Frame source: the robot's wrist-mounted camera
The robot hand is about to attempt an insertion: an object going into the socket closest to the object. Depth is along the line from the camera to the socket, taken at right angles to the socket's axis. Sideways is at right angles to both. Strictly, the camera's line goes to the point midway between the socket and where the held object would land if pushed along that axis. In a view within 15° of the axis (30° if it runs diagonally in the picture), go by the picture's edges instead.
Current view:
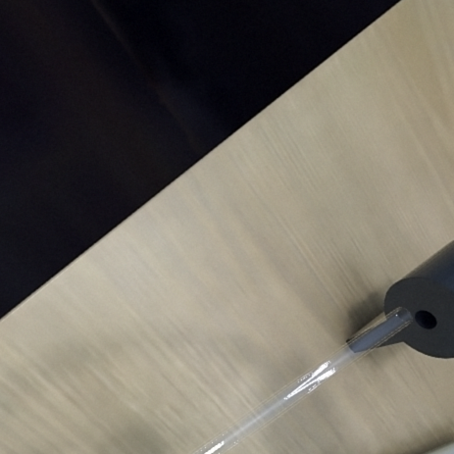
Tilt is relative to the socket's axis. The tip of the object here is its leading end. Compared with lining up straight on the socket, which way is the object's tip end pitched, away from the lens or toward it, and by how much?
Toward the lens, 6°

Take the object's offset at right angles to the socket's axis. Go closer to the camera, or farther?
Closer.

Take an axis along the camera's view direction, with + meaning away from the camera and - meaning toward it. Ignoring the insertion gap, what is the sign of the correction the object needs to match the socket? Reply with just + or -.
-
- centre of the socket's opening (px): (425, 319)
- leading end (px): (404, 315)
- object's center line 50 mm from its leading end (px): (326, 369)
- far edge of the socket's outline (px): (418, 324)
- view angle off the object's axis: 54°
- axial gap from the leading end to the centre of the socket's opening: 5.0 mm
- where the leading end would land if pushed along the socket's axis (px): (410, 310)
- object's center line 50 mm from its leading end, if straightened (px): (334, 371)
